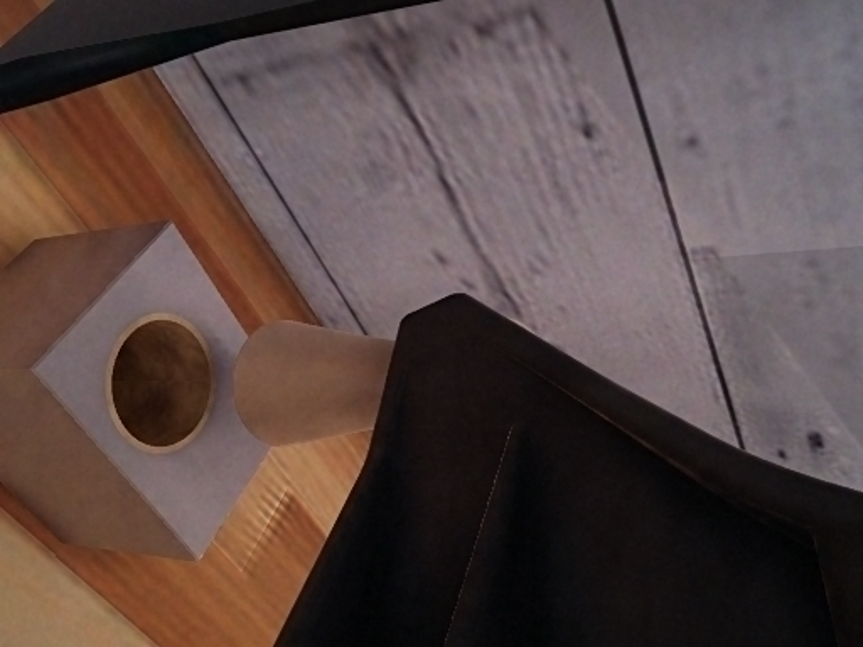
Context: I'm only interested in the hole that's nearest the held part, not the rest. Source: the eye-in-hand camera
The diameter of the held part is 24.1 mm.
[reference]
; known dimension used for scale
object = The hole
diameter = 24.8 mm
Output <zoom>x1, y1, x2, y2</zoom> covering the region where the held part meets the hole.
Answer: <zoom>30, 147, 530, 647</zoom>
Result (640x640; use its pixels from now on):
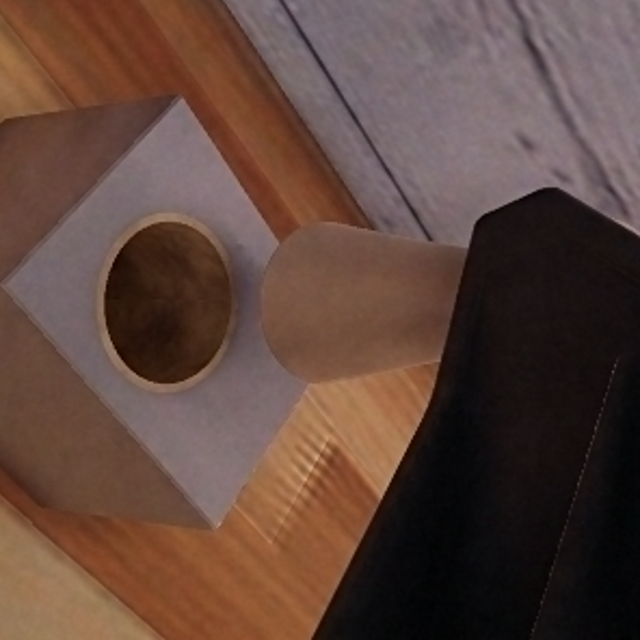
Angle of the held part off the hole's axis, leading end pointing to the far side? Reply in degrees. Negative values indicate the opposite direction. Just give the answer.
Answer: 10
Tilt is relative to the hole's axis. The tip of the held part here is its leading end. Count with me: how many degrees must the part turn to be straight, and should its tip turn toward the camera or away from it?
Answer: 10 degrees, toward the camera.
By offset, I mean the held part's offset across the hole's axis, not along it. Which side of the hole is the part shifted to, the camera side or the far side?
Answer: The far side, 8.4 mm.
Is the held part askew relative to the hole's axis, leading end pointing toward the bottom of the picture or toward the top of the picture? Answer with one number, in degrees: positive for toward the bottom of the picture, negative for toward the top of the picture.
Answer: 0
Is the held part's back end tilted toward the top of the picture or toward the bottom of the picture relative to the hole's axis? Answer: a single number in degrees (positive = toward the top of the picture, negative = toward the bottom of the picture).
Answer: 0
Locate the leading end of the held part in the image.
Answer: (324, 303)
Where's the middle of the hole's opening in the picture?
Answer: (171, 302)
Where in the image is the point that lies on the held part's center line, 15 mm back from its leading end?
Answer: (392, 302)
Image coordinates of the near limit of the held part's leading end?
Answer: (256, 303)
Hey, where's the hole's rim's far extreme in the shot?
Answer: (231, 301)
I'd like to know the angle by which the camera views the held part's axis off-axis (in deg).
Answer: 39 deg
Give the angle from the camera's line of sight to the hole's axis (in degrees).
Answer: 42 deg
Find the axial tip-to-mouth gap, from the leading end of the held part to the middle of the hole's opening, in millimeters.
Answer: 23.2 mm
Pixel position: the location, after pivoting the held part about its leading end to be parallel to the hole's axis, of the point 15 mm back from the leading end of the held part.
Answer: (405, 302)
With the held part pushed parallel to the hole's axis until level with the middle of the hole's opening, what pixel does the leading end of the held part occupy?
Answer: (212, 303)
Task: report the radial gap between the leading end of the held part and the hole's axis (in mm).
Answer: 8.4 mm
